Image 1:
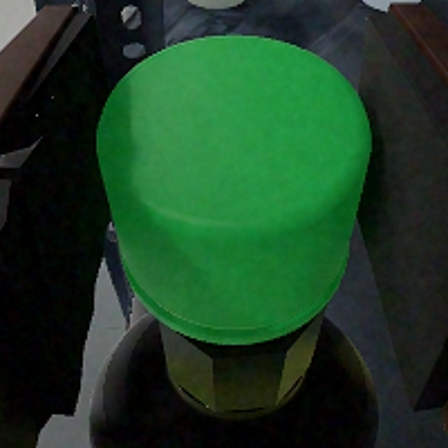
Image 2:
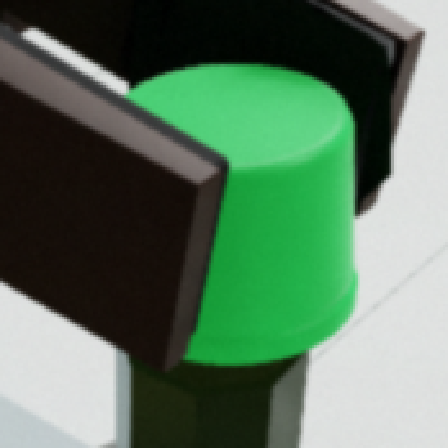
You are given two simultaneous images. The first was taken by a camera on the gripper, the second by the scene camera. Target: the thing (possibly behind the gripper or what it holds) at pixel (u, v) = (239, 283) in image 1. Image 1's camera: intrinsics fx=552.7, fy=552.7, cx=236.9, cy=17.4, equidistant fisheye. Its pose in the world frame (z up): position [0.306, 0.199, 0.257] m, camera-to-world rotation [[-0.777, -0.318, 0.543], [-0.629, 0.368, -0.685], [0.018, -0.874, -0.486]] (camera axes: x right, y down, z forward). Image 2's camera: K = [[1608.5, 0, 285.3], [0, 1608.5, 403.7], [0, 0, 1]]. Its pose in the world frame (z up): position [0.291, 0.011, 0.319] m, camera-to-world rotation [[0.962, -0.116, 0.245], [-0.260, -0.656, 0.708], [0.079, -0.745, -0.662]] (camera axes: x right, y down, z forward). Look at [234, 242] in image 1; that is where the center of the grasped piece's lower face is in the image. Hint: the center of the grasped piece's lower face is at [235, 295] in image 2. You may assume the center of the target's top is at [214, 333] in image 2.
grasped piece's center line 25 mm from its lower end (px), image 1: [233, 115]
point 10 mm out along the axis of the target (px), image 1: [241, 241]
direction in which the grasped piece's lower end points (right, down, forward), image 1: [0.00, 0.81, 0.59]
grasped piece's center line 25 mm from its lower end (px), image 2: [230, 112]
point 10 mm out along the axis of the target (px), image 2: [218, 270]
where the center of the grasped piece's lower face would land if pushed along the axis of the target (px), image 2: [232, 337]
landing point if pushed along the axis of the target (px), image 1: [233, 270]

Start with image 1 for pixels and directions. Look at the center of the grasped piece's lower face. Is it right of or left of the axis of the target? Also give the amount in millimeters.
left, 0.9 mm

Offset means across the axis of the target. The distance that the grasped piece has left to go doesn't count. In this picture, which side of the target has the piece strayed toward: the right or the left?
It has strayed toward the left.

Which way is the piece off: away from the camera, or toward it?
away

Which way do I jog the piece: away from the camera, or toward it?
toward

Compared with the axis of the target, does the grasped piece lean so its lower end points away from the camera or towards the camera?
away
